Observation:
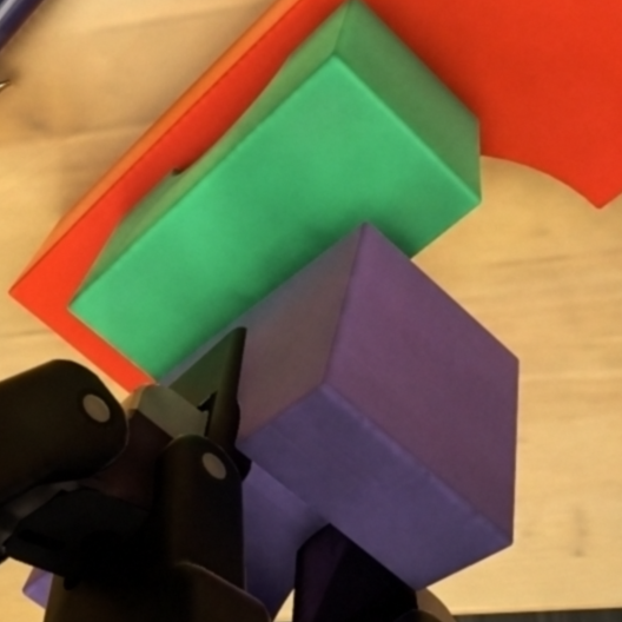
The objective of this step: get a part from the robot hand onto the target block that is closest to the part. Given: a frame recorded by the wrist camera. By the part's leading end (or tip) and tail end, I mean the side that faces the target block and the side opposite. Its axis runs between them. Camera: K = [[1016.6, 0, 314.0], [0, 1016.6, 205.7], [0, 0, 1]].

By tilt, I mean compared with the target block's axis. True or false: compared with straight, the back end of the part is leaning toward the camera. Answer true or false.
false
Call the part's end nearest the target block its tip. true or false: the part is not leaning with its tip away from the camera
true
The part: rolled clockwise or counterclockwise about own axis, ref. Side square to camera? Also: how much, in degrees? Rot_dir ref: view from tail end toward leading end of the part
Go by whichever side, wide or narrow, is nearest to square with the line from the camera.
clockwise, 29°
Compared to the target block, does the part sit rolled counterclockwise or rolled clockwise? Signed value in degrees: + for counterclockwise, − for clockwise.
0
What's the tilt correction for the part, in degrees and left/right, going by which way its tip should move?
3° left
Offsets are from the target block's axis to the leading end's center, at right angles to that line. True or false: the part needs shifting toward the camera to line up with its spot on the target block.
True
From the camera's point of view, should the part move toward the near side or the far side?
Toward the near side.
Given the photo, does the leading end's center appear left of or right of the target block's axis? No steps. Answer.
right
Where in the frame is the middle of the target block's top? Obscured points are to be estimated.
(261, 259)
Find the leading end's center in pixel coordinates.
(295, 393)
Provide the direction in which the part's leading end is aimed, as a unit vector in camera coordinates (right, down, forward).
[0.20, -0.53, 0.82]
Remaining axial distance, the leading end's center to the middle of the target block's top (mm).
9.2 mm
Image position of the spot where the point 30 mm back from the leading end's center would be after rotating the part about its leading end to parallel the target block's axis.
(268, 514)
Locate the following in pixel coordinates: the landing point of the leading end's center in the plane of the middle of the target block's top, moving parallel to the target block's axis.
(302, 362)
